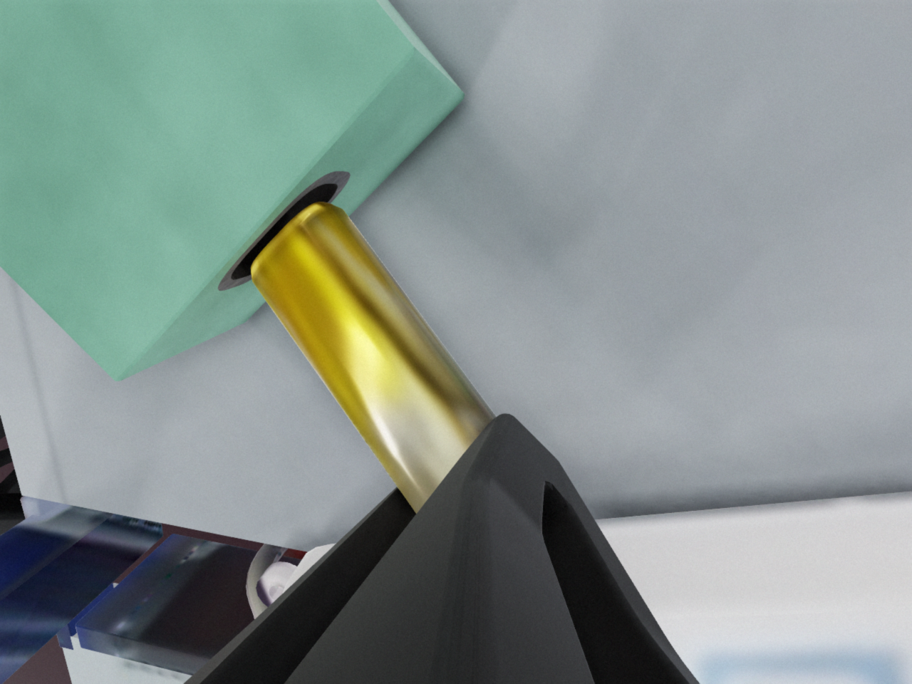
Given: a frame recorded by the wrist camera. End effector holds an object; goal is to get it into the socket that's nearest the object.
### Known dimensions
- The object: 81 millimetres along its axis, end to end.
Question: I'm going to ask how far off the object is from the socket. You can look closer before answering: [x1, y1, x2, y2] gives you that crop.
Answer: [100, 200, 550, 650]
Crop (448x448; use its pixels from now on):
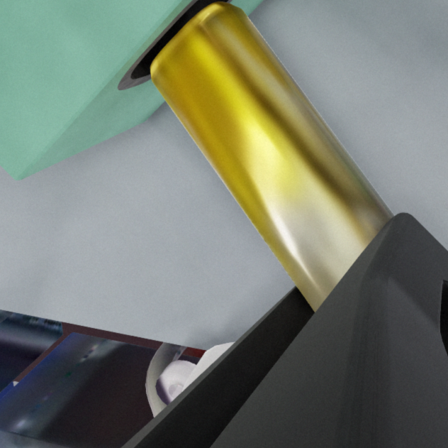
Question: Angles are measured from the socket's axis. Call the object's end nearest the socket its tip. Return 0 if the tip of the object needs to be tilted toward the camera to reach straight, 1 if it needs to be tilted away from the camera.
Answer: 0
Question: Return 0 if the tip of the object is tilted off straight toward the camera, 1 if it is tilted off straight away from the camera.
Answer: 1
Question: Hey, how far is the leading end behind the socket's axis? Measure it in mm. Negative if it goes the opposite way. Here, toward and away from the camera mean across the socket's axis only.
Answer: 0
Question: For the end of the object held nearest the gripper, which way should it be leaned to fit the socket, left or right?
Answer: right
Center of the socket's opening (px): (183, 32)
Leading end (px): (189, 35)
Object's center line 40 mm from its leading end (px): (320, 217)
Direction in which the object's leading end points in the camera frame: [-0.59, -0.80, 0.10]
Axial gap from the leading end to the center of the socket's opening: 1 mm
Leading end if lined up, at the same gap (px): (188, 37)
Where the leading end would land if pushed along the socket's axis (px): (185, 31)
